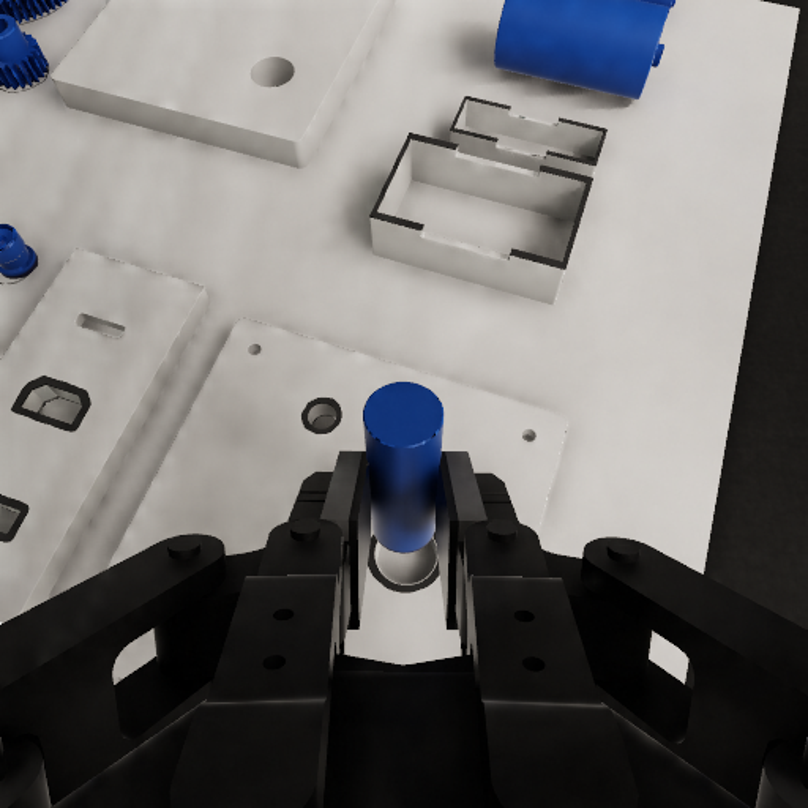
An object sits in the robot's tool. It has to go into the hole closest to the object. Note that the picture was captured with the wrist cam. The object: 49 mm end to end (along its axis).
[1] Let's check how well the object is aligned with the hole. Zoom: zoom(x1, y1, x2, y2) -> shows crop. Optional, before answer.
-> zoom(260, 380, 500, 620)
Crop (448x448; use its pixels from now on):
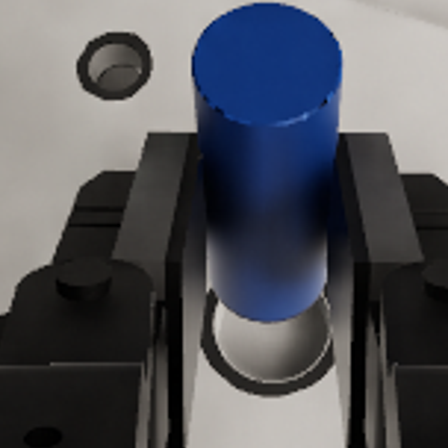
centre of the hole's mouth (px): (272, 323)
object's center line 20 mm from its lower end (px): (267, 196)
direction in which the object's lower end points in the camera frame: [0.00, 0.58, 0.81]
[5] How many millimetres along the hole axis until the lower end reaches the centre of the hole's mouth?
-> Unclear from nearly end-on: probably 4 to 25 mm. A look from the side would settle it.
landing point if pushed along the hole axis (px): (270, 308)
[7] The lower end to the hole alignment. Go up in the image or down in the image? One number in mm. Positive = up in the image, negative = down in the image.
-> -2
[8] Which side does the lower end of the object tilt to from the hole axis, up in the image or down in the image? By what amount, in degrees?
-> 10° down
